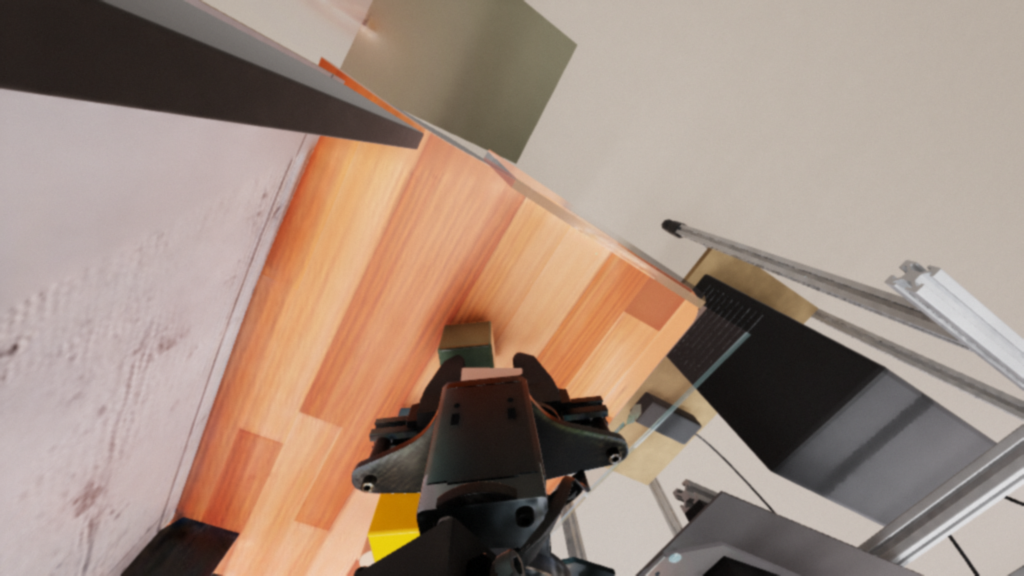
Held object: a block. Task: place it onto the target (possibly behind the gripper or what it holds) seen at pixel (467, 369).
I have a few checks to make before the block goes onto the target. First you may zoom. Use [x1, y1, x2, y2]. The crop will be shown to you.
[400, 280, 560, 440]
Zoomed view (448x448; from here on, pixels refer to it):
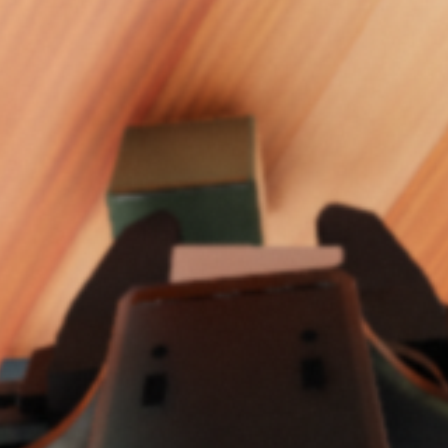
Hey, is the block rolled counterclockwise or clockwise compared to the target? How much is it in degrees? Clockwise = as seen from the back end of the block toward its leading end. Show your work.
Across its leading end, its midline runs from x=172, y=311 to x=336, y=311
Matched to the target, that would run from x=172, y=320 to x=336, y=302
So it's rolled about 8° clockwise
Answer: Clockwise, 8 degrees
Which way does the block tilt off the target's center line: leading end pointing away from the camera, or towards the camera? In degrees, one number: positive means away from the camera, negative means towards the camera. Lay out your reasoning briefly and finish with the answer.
Leading end at x=254, y=311
10 mm back along its center line: x=255, y=349
If it were straight, that would be at x=255, y=348
The difference has a component of 0.3 px away from the camera
At about 4.7 px/mm, that's 0.3 / 4.7 = 0.1 mm
Its back end leans asin(0.1 / 10) = 1° that way, so its leading end points towards the camera
Answer: -1
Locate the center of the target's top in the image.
x=189, y=250
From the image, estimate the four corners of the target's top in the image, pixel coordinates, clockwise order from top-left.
x=102, y=194, x=257, y=179, x=270, y=302, x=124, y=317
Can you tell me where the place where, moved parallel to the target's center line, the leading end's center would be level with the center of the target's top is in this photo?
x=254, y=248
